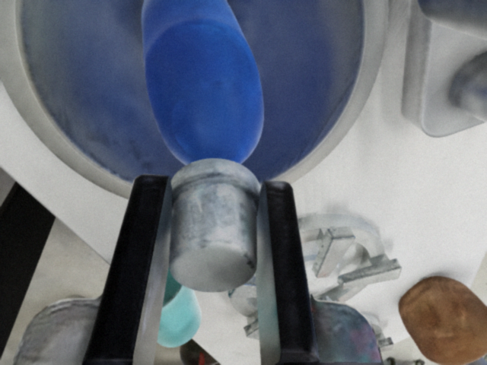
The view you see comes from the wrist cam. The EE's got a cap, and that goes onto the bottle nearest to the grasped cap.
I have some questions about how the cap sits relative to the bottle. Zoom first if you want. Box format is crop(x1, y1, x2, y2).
crop(100, 100, 320, 320)
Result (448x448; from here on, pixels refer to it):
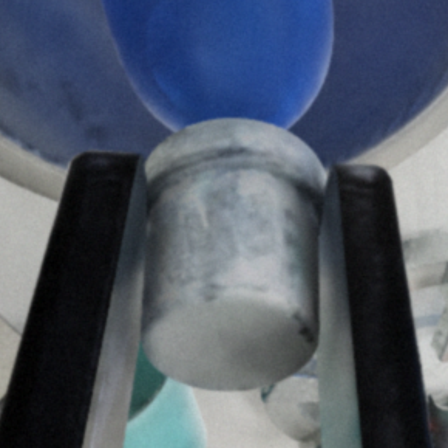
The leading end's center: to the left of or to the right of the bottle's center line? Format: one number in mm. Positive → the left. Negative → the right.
4
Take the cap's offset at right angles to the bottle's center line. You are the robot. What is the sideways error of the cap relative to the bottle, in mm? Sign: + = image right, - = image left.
-4 mm
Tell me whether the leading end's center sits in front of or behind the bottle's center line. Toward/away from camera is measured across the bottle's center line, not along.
Behind
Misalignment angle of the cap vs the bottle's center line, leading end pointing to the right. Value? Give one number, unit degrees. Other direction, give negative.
8
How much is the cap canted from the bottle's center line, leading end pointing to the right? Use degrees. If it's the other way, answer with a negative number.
8
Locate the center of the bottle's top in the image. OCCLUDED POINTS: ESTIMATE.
(238, 87)
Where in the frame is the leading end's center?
(234, 192)
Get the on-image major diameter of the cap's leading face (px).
187 px
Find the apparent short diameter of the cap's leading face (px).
138 px
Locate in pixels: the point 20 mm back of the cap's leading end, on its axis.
(231, 313)
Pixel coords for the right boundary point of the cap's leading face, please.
(327, 181)
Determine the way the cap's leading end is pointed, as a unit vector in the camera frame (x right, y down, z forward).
[-0.05, -0.65, 0.76]
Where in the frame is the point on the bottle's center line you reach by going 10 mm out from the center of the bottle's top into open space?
(246, 124)
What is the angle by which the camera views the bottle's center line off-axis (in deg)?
33 degrees
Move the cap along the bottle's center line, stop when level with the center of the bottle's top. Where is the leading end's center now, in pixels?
(219, 106)
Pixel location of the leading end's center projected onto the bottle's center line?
(257, 171)
